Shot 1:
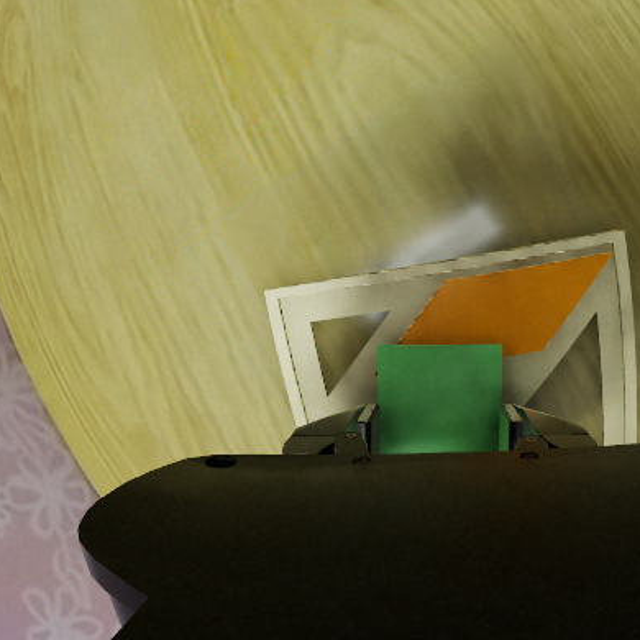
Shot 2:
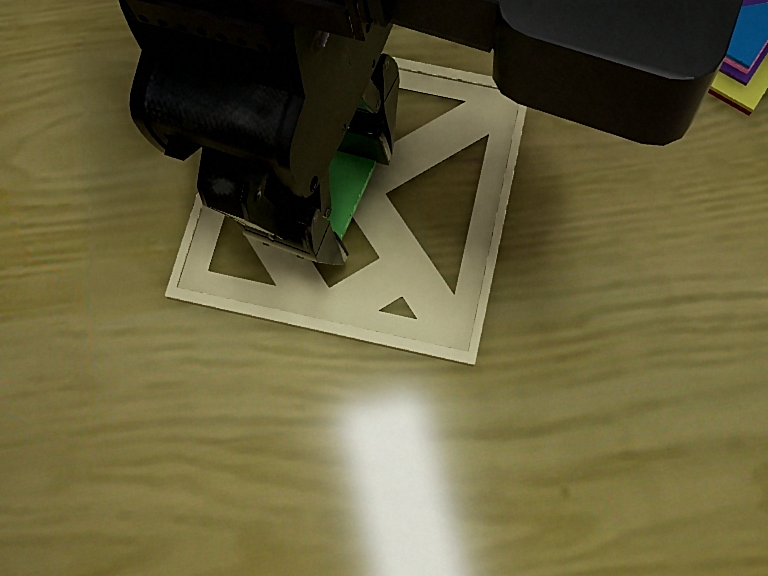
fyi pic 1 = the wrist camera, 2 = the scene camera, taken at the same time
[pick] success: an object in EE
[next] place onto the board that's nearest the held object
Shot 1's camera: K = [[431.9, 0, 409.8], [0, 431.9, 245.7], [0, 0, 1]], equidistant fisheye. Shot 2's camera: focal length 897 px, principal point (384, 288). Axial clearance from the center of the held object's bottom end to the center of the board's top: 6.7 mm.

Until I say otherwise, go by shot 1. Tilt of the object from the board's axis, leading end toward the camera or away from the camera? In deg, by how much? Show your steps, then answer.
If it were straight, the object would be seen about 24° from end-on
It's seen about 13° from end-on
Its tail end leans 24 - 13 = 11° toward the camera, so its leading end points away from the camera
Answer: 11 deg away
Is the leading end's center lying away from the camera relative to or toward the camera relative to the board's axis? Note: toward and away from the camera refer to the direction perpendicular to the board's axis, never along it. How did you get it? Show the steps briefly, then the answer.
Shot 1: leading end at (439, 404), board at (470, 432)
Shot 2: leading end at (311, 192), board at (355, 187)
Let g be the gap along the axis, d the offset away from shot 1's camera, and s the offset to the right in shot 1
s ≈ -10.5 mm
In shot 1 it looks -11.1 mm out along the axis: 0.47 g + 0.88 d + 0.06 s = -11.1
In shot 2 it looks -0.5 mm out along the axis: 0.41 g - 0.36 d + 0.84 s = -0.5
Solving: g = 6.7 mm, d = -15.5 mm
Answer: Toward
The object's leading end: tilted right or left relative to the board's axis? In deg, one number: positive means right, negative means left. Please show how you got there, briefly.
Leading end at (439, 404)
10 mm back along its center line: (440, 411)
If it were straight, that would be at (439, 416)
The difference has a component of 1.0 px right
At about 3.06 px/mm, that's 1.0 / 3.06 = 0.3 mm
Its tail end leans asin(0.3 / 10) = 2° that way, so its leading end points left
Answer: -2
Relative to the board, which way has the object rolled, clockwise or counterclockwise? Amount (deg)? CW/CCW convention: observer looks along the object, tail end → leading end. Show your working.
Across its leading end, its midline runs from (378, 403) to (500, 403)
Matched to the board, that would run from (379, 413) to (500, 394)
So it's rolled about 9° clockwise
Answer: 9 deg clockwise
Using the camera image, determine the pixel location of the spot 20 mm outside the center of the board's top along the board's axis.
(473, 459)
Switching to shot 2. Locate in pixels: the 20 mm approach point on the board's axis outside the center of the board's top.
(353, 167)
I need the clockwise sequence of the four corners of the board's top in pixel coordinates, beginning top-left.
(254, 40), (521, 93), (468, 352), (176, 288)
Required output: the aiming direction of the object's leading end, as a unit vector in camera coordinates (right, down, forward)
[0.18, 0.38, 0.91]
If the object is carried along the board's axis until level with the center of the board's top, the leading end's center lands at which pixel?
(313, 198)
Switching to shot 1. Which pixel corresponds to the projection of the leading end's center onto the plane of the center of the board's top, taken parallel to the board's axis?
(439, 397)
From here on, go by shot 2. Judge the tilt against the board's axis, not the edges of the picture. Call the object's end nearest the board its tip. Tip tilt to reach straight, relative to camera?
7° away from the camera.
